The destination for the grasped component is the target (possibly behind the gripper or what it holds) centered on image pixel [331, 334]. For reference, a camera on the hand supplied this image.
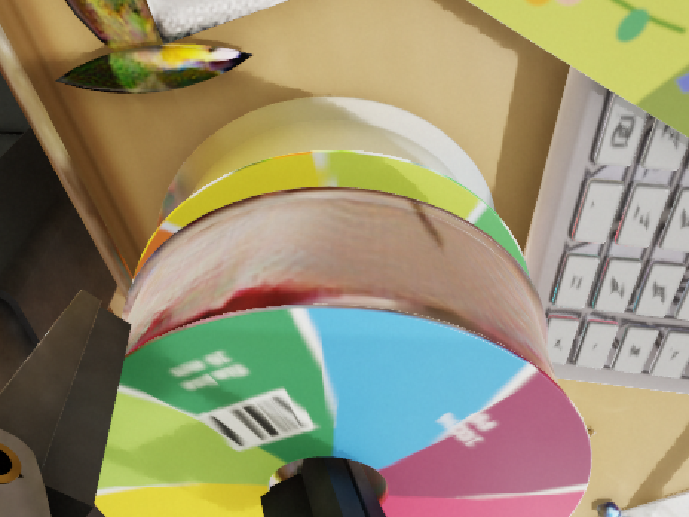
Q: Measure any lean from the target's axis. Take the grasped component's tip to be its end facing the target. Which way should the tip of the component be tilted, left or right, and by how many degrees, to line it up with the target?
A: Left, 3 degrees
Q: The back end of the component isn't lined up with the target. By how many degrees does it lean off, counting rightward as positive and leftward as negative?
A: -3°
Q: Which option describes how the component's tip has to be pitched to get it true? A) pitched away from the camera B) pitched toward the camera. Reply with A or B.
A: A
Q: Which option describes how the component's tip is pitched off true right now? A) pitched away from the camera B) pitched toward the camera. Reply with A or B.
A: B
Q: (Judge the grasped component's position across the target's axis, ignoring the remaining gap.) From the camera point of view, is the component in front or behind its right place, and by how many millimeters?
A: In front, 10.1 mm
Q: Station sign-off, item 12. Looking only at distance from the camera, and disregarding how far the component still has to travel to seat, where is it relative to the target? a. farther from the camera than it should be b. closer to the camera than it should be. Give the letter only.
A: b
